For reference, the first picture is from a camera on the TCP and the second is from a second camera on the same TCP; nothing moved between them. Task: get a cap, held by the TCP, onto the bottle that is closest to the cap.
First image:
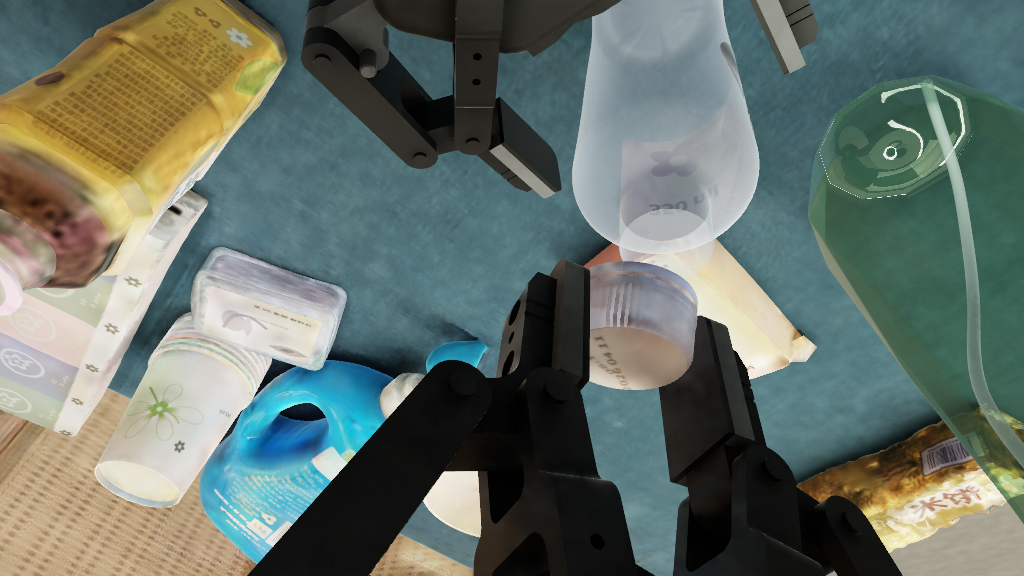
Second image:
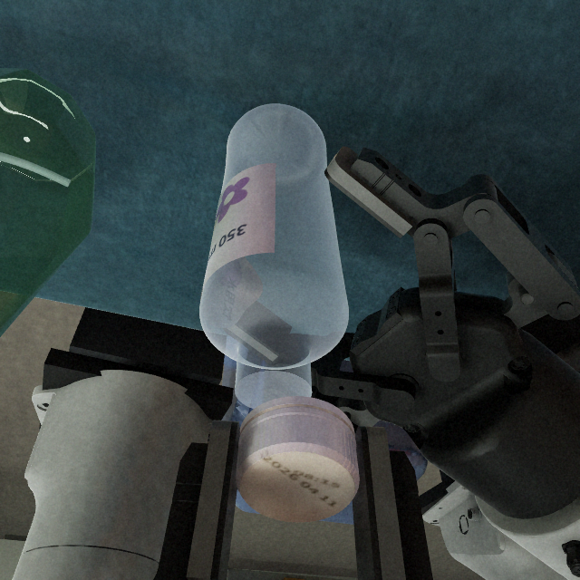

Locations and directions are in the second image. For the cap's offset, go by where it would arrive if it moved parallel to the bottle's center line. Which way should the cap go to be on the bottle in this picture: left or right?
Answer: left
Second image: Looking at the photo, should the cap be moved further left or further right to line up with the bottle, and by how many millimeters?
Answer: Further left, 7 mm
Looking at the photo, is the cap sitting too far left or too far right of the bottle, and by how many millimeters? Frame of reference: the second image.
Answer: Too far right, 7 mm
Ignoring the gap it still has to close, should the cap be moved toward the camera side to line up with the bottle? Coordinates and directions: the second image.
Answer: No
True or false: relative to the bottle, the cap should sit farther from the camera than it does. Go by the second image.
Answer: True
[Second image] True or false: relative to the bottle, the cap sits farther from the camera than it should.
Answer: False
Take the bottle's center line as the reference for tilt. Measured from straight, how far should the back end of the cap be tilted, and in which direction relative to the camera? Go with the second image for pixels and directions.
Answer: 13°, away from the camera
